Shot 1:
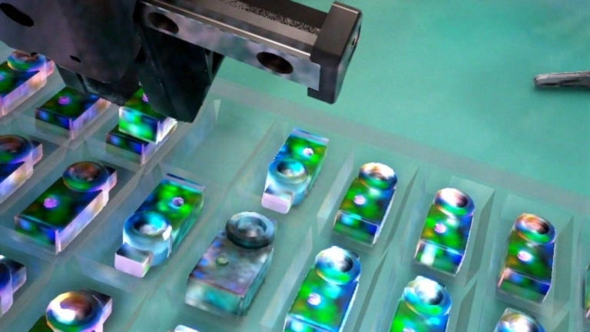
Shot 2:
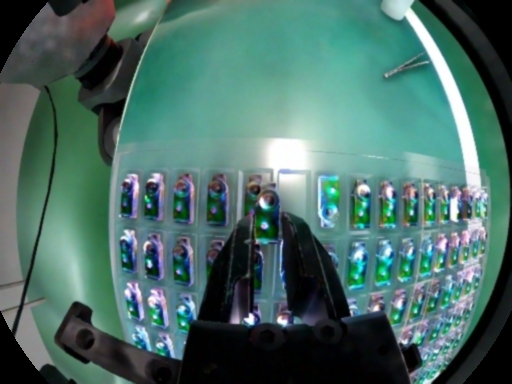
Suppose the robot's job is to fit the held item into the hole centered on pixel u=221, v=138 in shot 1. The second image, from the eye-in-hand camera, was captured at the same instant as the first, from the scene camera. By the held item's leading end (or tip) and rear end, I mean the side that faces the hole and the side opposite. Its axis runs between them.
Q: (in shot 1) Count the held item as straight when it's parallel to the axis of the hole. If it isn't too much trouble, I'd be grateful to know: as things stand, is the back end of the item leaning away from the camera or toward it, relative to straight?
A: Toward
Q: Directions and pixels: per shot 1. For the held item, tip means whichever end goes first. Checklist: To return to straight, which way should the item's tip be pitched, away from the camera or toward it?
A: The tip should be pitched 6.3° toward the camera.
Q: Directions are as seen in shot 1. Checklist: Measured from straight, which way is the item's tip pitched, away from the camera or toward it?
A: The tip is pitched 6.3° away from the camera.
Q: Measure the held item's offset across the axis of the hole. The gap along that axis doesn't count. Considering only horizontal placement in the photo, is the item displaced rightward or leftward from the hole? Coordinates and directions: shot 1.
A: It's displaced leftward.
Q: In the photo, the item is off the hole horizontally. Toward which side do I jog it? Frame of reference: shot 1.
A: The right side
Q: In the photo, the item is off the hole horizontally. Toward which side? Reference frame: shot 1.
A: The left side
